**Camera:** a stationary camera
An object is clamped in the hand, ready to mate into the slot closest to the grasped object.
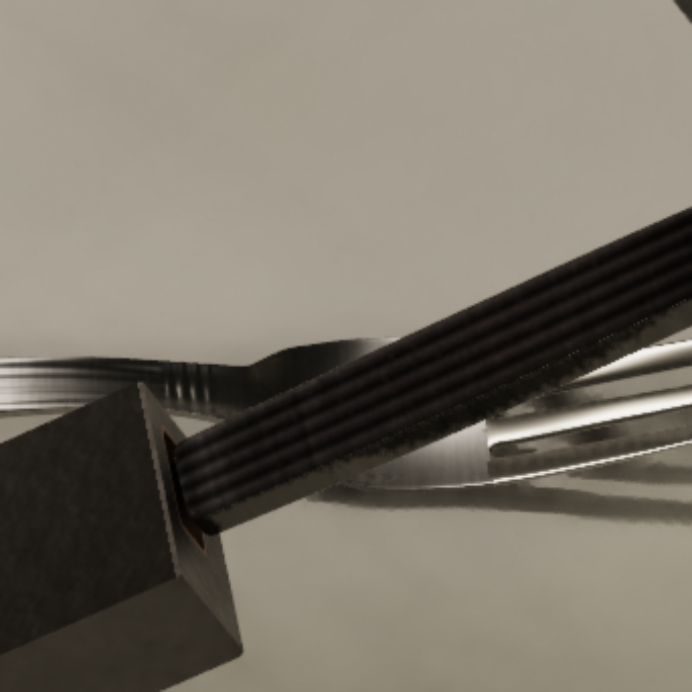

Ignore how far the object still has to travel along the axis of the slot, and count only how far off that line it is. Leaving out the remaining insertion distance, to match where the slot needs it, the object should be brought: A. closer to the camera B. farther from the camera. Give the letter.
B
